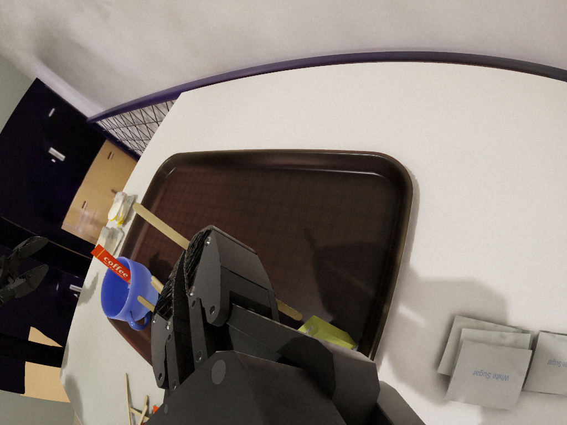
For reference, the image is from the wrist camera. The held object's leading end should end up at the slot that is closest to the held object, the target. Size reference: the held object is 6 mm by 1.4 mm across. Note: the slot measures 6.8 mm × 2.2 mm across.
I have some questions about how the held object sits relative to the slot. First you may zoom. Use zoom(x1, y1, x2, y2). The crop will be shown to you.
zoom(240, 280, 340, 380)
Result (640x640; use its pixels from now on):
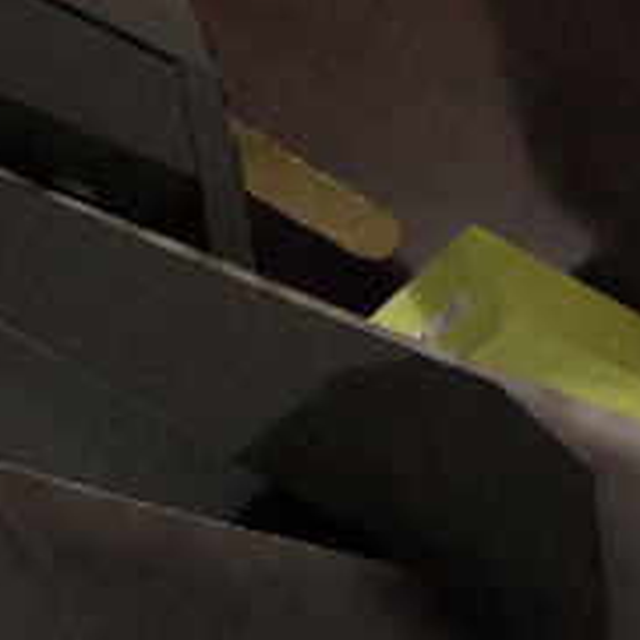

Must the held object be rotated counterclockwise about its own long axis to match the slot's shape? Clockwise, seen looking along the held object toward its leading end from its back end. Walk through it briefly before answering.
Across its leading end, its midline runs from (381, 263) to (405, 227)
Matched to the slot, that would run from (379, 260) to (407, 231)
So it's rolled about 20° counterclockwise
So: No

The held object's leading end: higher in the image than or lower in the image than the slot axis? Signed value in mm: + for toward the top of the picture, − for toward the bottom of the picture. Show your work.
Leading end at (393, 245), slot at (441, 320)
Gap along the axis ≈ 12.4 mm
Pushed straight in, it lands at (465, 283)
Its miss has a component of 44.1 px toward the top of the picture
Scale that way ≈ 8.35 px/mm
Offset = 44.1 / 8.35 = 5.3 mm
So: 5.3

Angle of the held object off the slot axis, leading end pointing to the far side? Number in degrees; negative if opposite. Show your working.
Leading end at (393, 245)
10 mm back along its center line: (325, 206)
If it were straight, that would be at (331, 212)
The difference has a component of 9.5 px to the far side
At about 5.29 px/mm, that's 9.5 / 5.29 = 1.8 mm
Its back end leans asin(1.8 / 10) = 10° that way, so its leading end points to the near side
So: -10
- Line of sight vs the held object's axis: 62°
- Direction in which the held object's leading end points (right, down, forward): [0.78, 0.59, 0.21]
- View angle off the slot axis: 49°
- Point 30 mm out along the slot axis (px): (256, 225)
